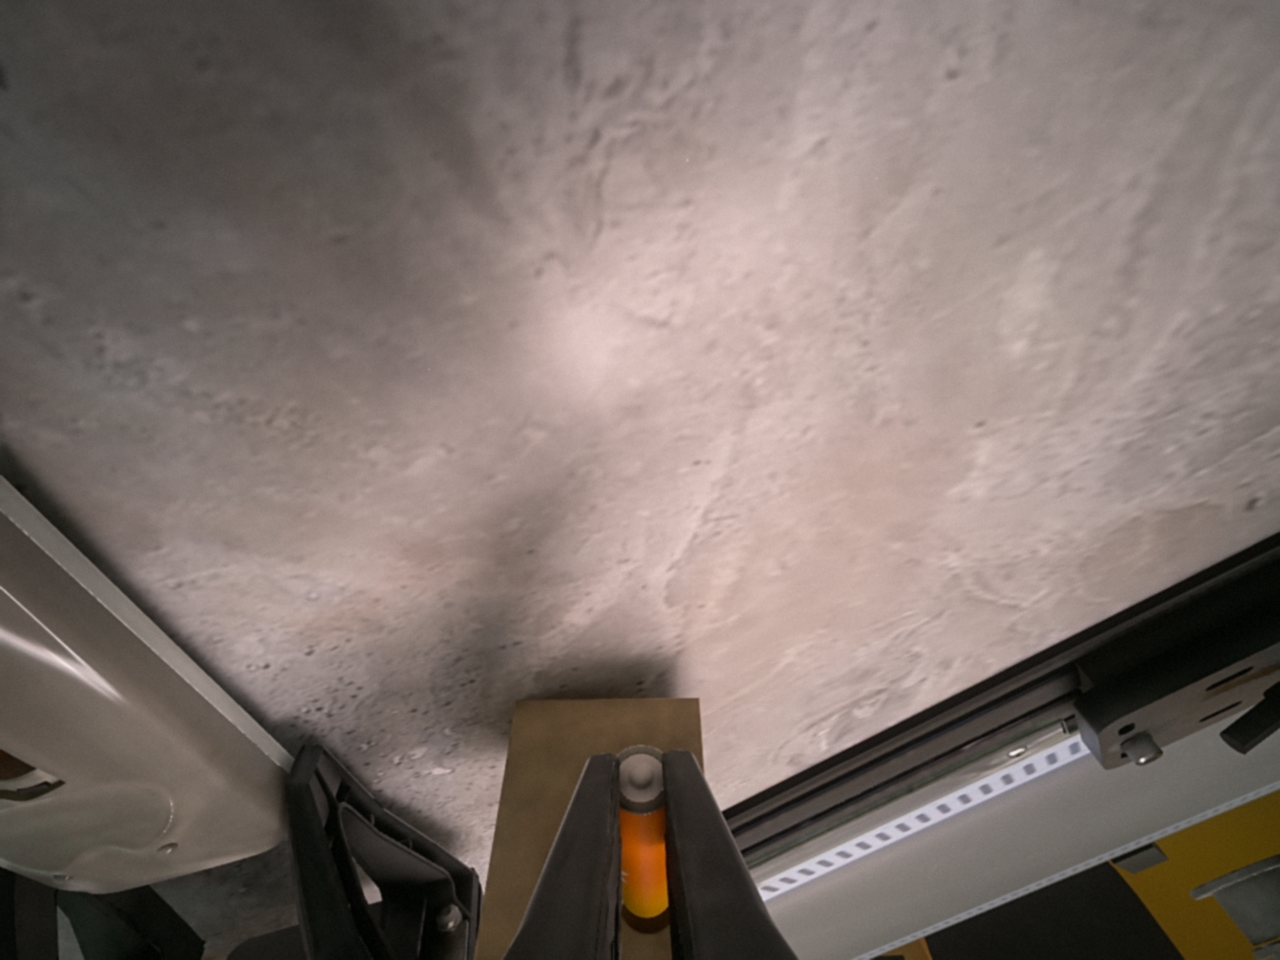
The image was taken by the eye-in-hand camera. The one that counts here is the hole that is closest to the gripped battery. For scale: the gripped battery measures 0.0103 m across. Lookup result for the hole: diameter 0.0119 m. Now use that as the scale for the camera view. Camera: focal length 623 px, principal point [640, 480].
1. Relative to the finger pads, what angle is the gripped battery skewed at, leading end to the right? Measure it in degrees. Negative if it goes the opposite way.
0.1
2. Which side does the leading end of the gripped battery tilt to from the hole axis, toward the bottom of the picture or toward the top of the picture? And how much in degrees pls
4.3 degrees down
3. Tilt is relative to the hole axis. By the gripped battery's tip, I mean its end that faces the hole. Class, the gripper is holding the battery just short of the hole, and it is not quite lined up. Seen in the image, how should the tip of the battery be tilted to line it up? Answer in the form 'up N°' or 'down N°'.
up 4.3°
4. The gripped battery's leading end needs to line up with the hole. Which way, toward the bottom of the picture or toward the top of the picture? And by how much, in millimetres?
0 mm
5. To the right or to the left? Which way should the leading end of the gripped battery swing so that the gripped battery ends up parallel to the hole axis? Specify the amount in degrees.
0.6 degrees right
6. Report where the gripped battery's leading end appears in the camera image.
[646, 887]
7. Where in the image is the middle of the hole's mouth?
[648, 897]
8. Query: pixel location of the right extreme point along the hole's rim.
[678, 896]
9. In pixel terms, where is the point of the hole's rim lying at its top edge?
[647, 862]
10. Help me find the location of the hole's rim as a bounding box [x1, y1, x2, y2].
[617, 862, 678, 934]
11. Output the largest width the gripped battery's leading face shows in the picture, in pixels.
61
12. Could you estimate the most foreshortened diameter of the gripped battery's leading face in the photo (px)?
54
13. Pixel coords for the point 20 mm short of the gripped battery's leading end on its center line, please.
[644, 843]
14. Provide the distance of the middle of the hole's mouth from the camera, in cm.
14.6 cm
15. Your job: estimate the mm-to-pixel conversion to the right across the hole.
5.1
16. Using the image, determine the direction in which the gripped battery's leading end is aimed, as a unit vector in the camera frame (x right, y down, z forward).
[0.03, 0.78, 0.62]
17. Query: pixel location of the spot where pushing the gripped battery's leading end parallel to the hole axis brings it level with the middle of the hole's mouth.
[647, 894]
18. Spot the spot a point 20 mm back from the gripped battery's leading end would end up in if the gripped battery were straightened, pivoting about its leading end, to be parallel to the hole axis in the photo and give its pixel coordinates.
[643, 853]
